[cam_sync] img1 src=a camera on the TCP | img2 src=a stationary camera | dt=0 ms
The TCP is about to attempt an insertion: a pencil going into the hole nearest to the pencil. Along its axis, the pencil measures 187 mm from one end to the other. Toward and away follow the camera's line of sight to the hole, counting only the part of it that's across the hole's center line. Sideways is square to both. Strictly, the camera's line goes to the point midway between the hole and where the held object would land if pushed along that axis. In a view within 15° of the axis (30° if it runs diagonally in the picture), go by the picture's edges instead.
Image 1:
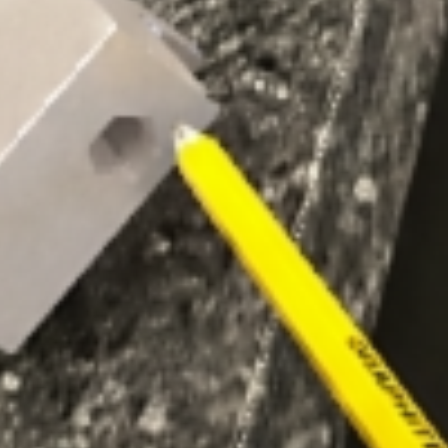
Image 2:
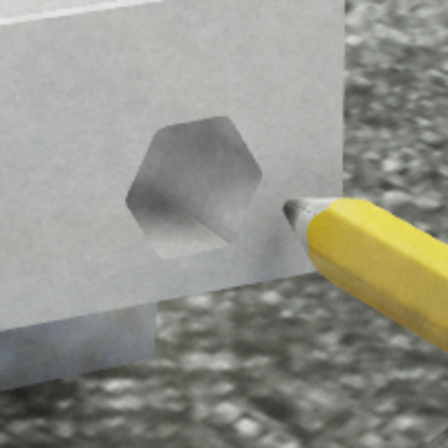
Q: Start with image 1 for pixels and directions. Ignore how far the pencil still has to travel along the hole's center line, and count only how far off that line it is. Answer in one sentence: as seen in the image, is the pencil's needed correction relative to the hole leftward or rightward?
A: Its needed correction is leftward.

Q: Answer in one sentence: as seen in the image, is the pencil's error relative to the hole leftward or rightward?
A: Its error is rightward.

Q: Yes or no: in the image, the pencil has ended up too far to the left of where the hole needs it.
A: No

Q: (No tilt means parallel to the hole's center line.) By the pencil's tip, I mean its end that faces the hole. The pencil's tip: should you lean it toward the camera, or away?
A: toward

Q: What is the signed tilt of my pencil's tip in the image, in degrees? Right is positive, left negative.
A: 2.5°

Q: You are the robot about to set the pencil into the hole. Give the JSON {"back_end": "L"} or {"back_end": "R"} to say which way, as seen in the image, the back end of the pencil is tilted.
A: {"back_end": "L"}

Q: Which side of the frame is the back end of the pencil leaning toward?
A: Left
